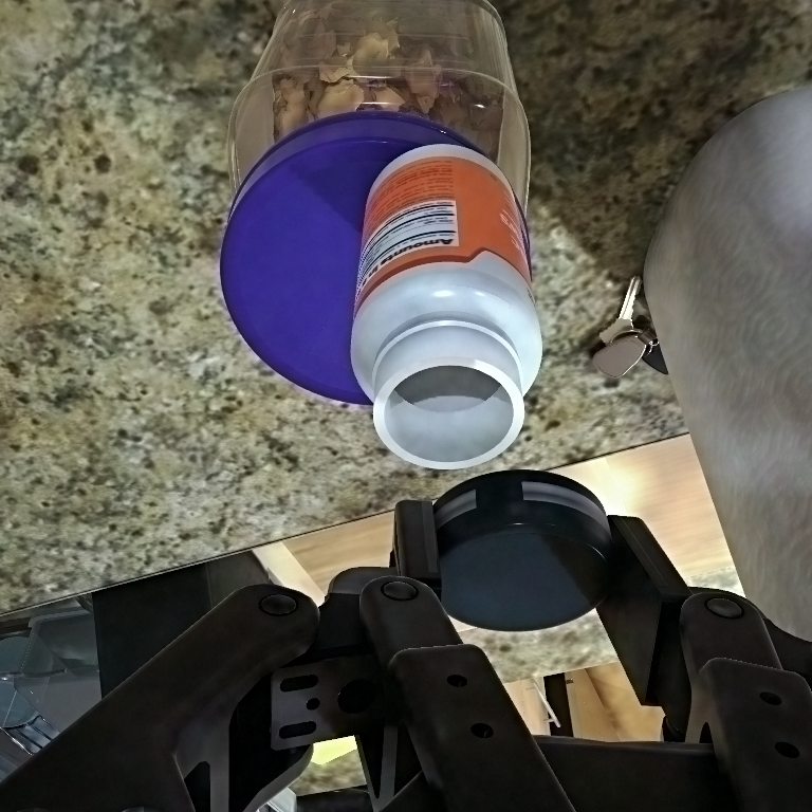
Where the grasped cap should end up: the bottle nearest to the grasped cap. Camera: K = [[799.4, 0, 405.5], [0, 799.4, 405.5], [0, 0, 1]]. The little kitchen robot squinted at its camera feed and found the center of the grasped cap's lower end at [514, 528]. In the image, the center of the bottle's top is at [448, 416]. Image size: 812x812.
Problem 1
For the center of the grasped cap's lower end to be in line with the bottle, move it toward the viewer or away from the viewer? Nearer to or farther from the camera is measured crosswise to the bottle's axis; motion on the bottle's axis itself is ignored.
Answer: Toward
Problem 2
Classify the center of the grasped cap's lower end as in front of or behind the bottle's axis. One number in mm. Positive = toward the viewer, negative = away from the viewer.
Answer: -5.6
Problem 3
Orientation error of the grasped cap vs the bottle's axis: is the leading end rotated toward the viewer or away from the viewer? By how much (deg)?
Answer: 2.9° toward
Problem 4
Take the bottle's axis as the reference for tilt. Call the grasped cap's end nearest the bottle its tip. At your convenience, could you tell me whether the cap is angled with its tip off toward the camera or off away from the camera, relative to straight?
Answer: Toward
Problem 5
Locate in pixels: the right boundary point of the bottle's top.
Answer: [525, 410]
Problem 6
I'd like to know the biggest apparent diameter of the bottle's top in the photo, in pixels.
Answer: 153
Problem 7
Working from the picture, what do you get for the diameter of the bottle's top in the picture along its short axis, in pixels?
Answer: 113
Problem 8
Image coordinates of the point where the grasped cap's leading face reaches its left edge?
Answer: [423, 533]
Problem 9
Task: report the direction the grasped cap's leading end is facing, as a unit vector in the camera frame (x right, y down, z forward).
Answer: [0.02, -0.69, 0.72]
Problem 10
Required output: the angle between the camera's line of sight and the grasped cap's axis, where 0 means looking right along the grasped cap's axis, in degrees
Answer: 52.8
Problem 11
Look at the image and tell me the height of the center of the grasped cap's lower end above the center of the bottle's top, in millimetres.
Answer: 31.2
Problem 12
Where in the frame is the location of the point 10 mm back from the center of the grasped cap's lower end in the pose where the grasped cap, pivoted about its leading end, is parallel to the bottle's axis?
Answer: [518, 566]
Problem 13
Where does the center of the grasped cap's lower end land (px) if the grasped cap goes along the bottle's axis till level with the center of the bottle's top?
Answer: [503, 429]
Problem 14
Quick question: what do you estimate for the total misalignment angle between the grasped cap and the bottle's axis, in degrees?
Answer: 2.9
